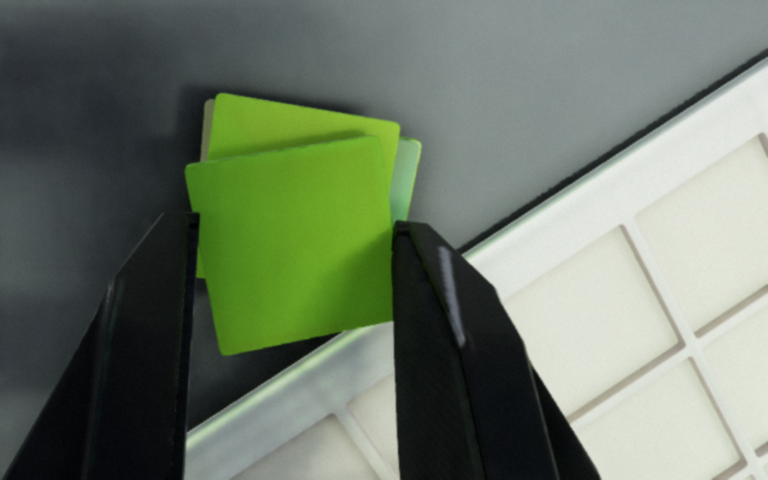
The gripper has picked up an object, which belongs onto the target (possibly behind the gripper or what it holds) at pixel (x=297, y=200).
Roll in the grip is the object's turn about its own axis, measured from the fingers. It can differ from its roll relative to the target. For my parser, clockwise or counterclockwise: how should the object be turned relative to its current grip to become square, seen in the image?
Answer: clockwise

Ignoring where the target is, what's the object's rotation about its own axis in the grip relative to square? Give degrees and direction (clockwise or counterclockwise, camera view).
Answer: 14.9° counterclockwise

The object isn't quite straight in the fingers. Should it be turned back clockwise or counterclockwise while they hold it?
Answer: It should be turned back clockwise, 14.9 degrees.

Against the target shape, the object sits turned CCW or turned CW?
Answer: CCW

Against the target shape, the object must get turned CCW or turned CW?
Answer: CW

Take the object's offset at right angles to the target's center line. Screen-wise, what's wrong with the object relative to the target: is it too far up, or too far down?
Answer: It's too far down on the screen.

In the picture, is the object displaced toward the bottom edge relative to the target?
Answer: Yes

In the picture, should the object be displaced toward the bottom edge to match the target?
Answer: No
